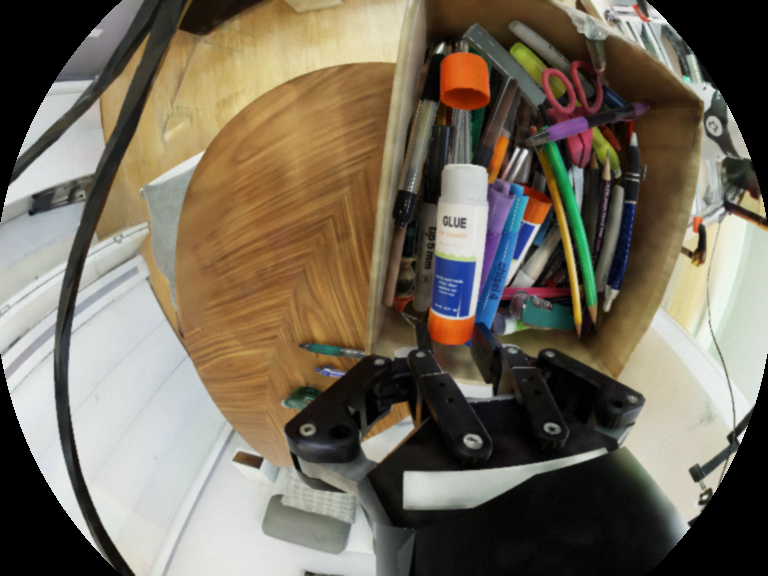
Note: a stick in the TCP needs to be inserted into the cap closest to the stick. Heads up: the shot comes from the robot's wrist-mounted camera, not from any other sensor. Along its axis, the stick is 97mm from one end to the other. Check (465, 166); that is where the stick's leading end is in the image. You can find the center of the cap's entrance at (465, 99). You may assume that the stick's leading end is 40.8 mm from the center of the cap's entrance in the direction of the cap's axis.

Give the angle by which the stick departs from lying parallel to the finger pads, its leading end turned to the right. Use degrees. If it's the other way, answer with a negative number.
1
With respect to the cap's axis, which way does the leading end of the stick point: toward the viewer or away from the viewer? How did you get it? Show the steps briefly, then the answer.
If it were straight, the stick would be seen about 74° from end-on
It's seen about 82° from end-on
Its back end leans 82 - 74 = 8° away from the viewer, so its leading end points toward the viewer
=> Toward
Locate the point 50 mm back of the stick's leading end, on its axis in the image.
(460, 259)
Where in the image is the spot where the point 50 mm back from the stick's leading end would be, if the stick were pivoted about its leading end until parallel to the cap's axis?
(460, 261)
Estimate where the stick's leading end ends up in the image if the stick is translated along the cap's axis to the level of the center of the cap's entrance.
(464, 99)
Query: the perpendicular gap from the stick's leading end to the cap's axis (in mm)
0.3 mm
